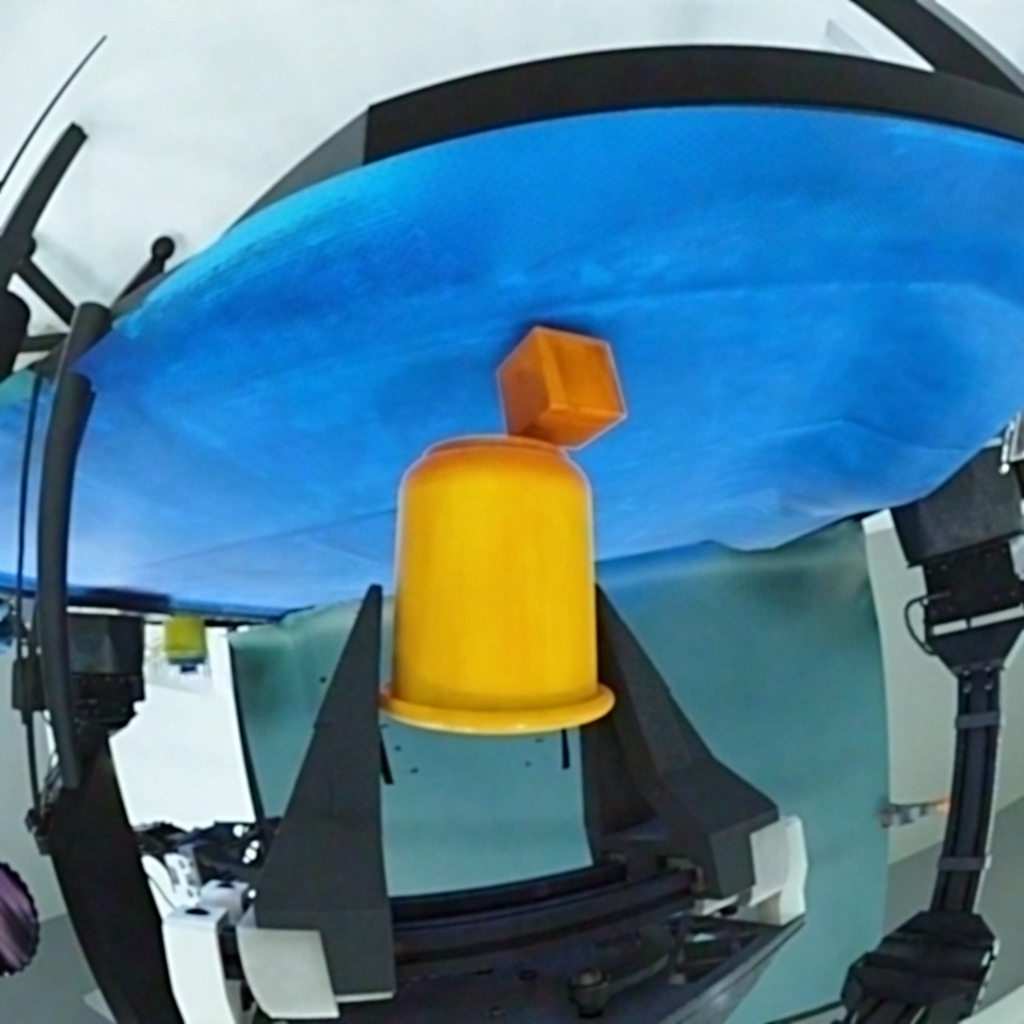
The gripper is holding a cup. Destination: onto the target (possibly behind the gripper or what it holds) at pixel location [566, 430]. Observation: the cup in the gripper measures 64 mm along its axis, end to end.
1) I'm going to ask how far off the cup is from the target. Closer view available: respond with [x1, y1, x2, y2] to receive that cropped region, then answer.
[270, 330, 790, 850]
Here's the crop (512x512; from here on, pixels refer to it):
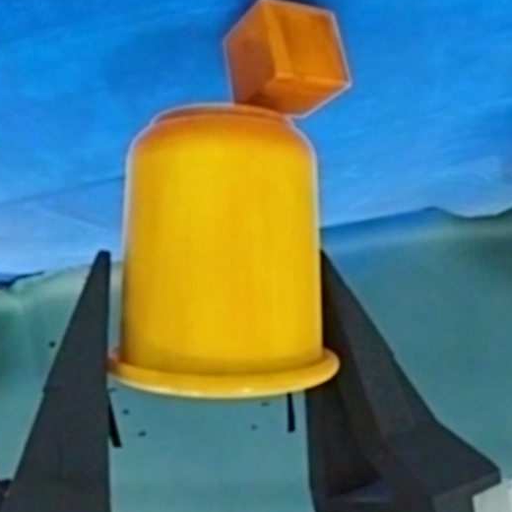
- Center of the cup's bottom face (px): (222, 126)
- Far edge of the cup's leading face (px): (230, 143)
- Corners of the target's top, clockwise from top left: (232, 113), (276, 75), (353, 84), (303, 118)
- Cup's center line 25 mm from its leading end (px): (221, 219)
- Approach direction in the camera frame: [-0.14, -0.96, 0.24]
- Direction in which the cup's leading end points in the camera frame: [0.01, -0.98, 0.17]
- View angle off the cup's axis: 74°
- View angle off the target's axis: 68°
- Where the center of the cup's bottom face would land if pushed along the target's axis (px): (218, 102)
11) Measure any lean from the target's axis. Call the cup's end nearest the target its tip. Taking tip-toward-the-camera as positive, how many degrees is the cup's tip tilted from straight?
3 degrees
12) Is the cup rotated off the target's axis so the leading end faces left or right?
Right
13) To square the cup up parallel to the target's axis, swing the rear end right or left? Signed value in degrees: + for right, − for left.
9
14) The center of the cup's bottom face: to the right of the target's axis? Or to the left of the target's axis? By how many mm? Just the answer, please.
20 mm left
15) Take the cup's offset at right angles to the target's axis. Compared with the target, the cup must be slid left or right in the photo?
Right
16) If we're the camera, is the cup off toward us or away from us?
toward us
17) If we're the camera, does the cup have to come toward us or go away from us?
away from us
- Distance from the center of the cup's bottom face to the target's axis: 21 mm
